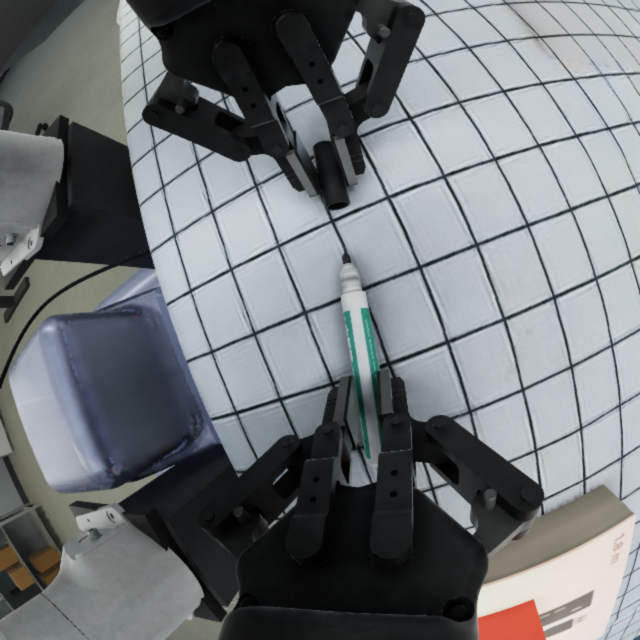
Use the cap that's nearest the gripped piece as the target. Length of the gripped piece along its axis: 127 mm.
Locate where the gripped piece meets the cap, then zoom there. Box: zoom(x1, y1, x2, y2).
zoom(270, 190, 390, 310)
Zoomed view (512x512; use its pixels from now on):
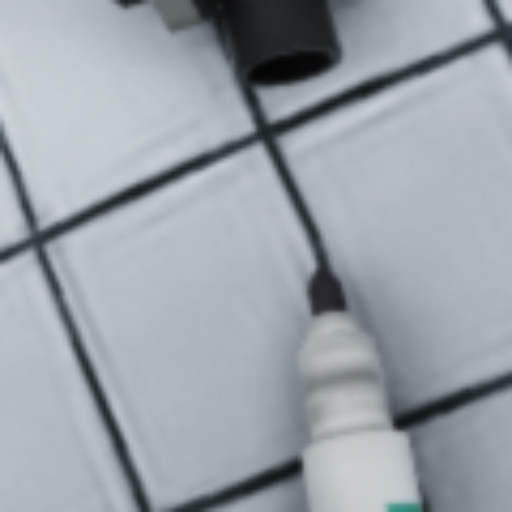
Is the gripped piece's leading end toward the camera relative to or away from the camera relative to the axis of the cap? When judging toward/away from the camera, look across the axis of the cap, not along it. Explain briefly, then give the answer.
Leading end at [320, 265], cap at [289, 68]
Gap along the axis ≈ 28.0 mm
Pushed straight in, it lands at [278, 81]
Its miss has a component of 10.9 px away from the camera
Scale that way ≈ 2.22 px/mm
Offset = 10.9 / 2.22 = 4.9 mm
Final answer: away
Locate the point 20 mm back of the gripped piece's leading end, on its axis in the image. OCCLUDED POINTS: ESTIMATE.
[346, 401]
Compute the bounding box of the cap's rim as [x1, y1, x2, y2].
[247, 51, 332, 83]
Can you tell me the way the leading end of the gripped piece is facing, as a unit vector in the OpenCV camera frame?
[-0.16, -0.98, 0.13]
